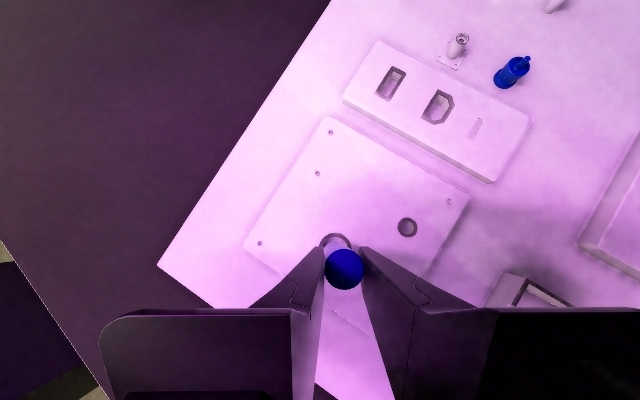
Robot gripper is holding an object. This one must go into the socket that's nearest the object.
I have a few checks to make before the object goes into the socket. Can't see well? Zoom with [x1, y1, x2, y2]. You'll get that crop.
[290, 220, 390, 320]
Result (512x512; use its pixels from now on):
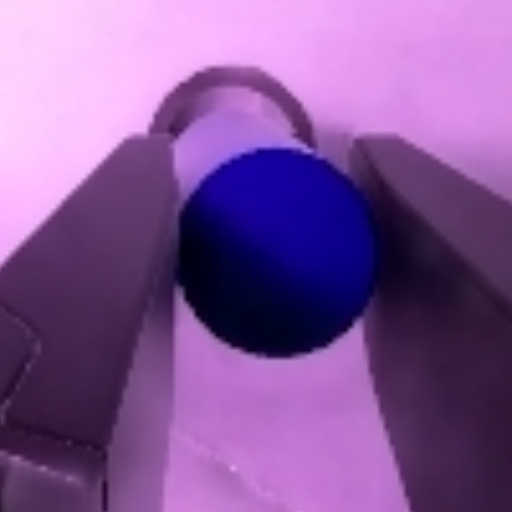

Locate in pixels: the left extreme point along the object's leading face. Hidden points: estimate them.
(165, 178)

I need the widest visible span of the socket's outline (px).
136 px

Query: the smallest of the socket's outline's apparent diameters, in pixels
131 px

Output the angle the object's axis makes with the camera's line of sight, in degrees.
8°

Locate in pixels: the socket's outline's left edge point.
(163, 152)

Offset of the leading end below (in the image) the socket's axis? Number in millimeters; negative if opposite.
1.6

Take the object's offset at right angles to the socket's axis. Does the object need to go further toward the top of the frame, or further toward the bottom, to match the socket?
Further toward the top

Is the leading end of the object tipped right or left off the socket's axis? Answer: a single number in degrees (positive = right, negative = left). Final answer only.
-5

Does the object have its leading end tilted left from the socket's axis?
yes

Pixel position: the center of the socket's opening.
(230, 153)

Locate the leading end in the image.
(233, 178)

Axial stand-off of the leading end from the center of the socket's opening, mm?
Hard to tell from nearly end-on: about 0 to 17 mm. A look from the side would settle it.

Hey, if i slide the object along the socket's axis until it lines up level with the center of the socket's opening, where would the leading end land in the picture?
(235, 165)

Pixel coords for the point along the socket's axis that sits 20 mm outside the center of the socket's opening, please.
(227, 171)

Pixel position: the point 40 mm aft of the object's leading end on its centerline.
(267, 233)

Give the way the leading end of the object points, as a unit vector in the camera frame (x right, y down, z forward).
[-0.01, 0.11, 0.99]

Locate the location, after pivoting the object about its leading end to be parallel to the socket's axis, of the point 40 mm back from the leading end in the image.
(226, 235)
